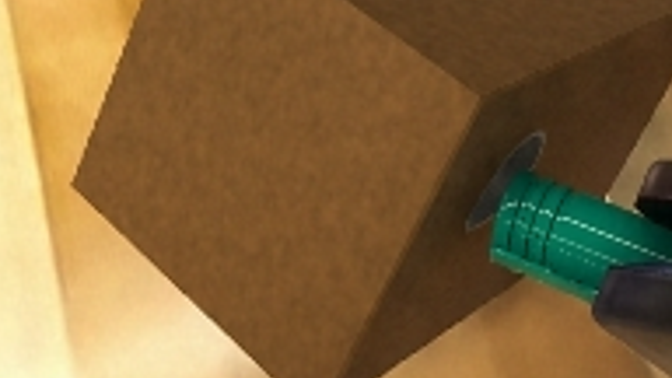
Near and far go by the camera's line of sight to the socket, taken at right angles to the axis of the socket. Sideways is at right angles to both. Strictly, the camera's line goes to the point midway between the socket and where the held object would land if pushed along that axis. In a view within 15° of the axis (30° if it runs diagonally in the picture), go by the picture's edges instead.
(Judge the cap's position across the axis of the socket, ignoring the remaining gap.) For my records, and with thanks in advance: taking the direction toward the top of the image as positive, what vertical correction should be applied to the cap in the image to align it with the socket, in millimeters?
+3.6 mm
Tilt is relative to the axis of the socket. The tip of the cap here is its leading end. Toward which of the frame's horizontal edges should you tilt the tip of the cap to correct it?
Toward the top edge
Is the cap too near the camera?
Yes
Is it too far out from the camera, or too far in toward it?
Too far in toward the camera, 8.8 mm.
